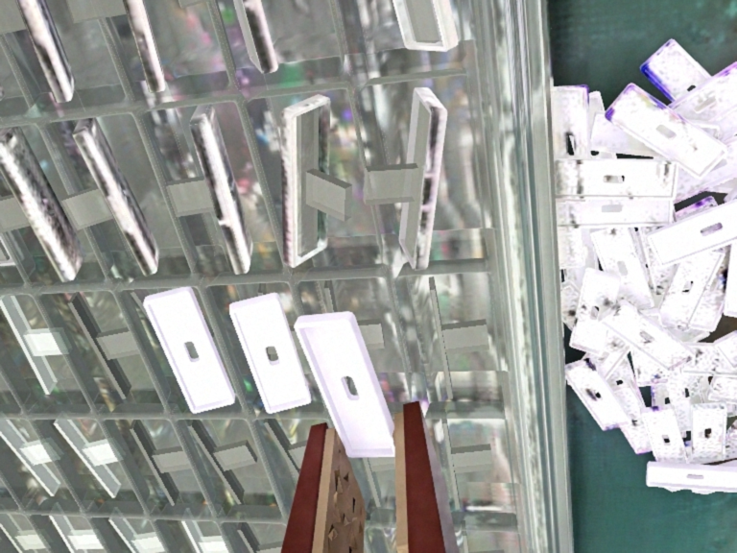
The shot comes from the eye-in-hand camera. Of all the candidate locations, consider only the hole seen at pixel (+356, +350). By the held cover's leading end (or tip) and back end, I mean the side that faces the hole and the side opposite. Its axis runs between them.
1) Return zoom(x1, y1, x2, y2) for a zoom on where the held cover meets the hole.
zoom(180, 143, 590, 553)
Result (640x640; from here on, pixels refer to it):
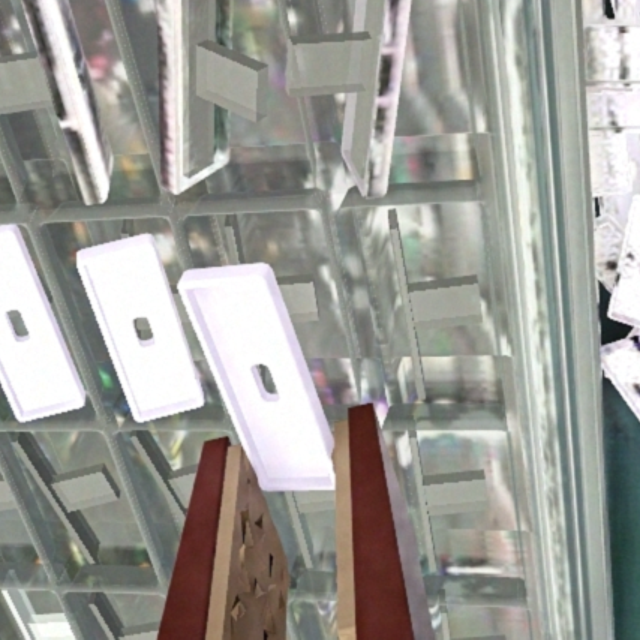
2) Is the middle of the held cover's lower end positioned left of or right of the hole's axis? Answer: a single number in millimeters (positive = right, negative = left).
1
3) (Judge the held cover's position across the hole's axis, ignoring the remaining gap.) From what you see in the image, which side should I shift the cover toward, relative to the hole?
The left
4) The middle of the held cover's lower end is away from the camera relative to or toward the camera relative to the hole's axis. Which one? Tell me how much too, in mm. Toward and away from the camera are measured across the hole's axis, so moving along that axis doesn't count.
toward, 12 mm
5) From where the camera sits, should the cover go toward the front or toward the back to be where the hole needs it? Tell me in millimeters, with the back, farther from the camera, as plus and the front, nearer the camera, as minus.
+12 mm
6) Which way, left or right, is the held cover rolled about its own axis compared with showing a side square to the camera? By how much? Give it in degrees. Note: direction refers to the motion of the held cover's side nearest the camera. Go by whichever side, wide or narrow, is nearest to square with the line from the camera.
left, 34°
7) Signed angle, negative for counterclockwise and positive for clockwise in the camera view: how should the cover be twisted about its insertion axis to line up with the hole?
6°
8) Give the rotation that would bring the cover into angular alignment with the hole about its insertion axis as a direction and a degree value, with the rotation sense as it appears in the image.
clockwise 6 deg
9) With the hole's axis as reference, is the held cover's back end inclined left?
yes
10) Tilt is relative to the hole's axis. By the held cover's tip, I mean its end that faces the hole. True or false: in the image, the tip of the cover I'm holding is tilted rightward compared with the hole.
True
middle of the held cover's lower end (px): (268, 375)
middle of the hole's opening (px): (275, 324)
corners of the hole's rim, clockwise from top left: (178, 217), (320, 210), (363, 421), (237, 422)
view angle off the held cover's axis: 45°
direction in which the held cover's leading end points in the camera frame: [0.25, -0.55, 0.80]
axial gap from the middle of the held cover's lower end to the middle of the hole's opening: 23 mm
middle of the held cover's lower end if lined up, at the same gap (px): (242, 434)
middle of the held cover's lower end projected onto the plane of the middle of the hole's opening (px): (299, 267)
